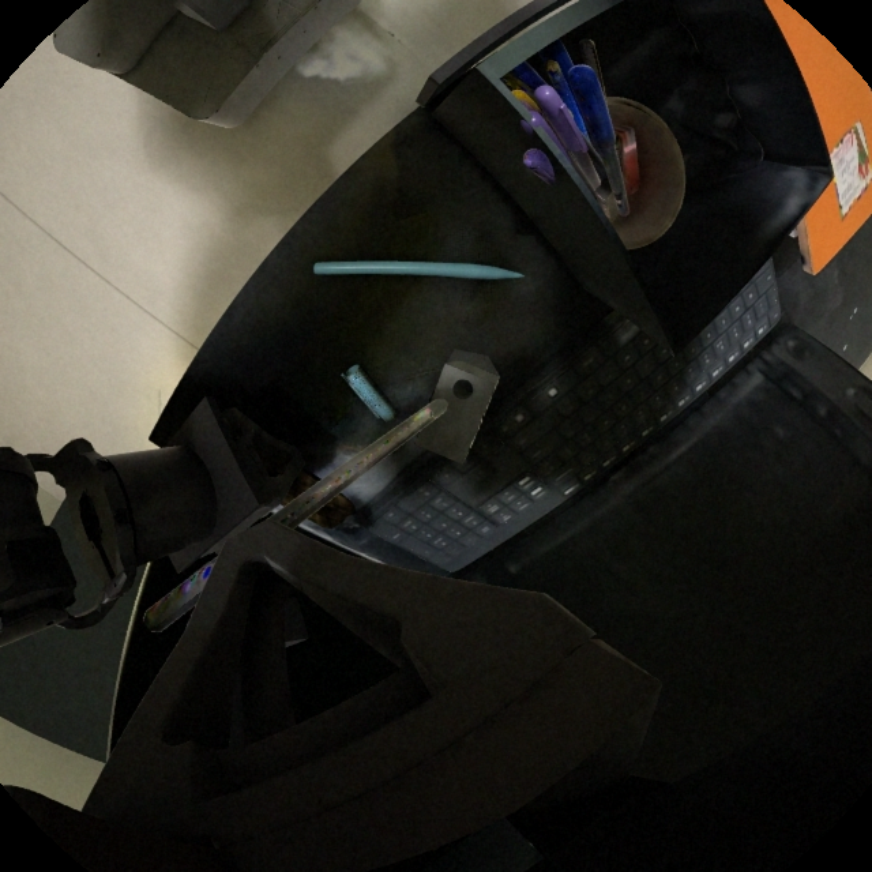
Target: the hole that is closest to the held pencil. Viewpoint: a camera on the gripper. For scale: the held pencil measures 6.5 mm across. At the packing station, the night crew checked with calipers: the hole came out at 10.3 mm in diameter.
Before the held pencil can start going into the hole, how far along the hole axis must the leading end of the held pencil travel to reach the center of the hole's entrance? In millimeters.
Hard to tell from nearly end-on: about 21 to 41 mm. A side view would settle it.

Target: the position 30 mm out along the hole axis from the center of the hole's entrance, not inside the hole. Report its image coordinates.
[453, 396]

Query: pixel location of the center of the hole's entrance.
[462, 389]

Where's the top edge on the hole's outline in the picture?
[463, 379]

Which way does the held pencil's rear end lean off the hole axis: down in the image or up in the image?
down

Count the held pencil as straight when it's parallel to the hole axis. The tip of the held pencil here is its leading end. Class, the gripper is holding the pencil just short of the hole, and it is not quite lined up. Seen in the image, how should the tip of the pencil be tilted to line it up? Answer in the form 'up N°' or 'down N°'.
down 15°

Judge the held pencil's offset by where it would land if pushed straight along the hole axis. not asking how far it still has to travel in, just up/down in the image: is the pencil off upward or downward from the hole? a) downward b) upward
a

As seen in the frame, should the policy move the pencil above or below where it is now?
Above

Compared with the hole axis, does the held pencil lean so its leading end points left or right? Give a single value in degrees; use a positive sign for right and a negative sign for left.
20

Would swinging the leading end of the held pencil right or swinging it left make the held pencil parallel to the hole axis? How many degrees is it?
left, 20 degrees

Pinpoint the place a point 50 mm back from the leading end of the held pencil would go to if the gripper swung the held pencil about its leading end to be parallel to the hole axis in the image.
[412, 426]

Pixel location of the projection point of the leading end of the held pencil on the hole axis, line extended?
[451, 397]

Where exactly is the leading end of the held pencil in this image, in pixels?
[443, 403]

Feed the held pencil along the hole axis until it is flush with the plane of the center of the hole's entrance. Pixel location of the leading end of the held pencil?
[455, 394]

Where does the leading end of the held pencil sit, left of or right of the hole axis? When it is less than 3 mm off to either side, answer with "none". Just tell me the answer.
left

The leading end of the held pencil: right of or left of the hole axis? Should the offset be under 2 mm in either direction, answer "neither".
left

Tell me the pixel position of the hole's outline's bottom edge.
[462, 399]
